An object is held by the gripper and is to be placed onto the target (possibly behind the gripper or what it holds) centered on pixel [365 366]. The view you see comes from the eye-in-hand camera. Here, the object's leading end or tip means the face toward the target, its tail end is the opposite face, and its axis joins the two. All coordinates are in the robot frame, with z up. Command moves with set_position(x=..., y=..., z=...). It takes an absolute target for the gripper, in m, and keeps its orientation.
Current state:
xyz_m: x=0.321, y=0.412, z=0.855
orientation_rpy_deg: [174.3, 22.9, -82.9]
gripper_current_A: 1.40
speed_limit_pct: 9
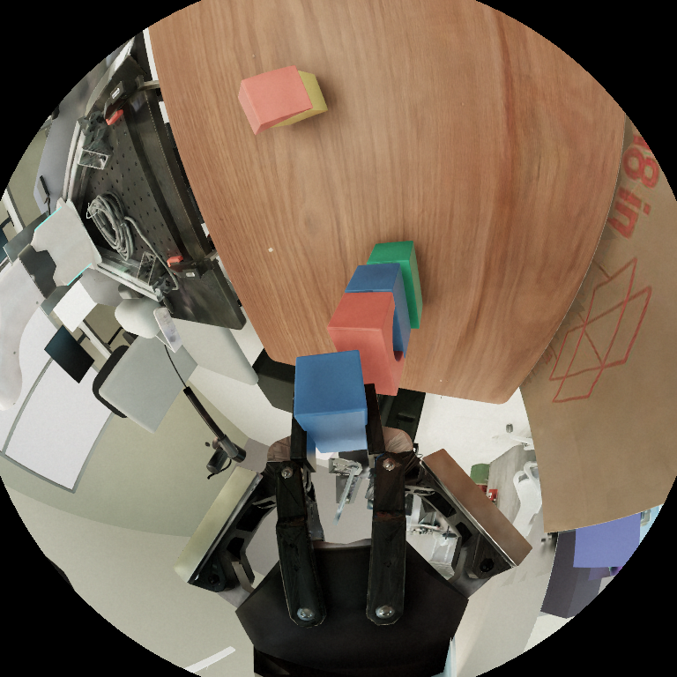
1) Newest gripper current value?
1.40 A
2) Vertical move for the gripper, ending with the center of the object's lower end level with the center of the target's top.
set_position(x=0.321, y=0.412, z=0.839)
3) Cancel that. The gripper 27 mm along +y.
set_position(x=0.321, y=0.439, z=0.855)
